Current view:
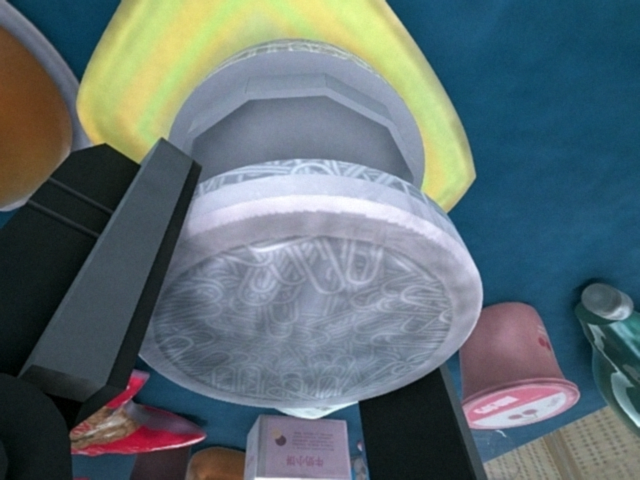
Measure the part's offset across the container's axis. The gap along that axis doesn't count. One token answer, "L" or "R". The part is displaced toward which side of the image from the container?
R
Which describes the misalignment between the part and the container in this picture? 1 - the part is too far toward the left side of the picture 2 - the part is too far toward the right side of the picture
2
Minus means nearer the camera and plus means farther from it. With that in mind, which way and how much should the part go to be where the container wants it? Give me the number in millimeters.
-5.7 mm
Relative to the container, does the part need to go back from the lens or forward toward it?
Forward toward the lens, 5.7 mm.
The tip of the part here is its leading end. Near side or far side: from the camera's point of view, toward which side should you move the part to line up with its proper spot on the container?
Near side
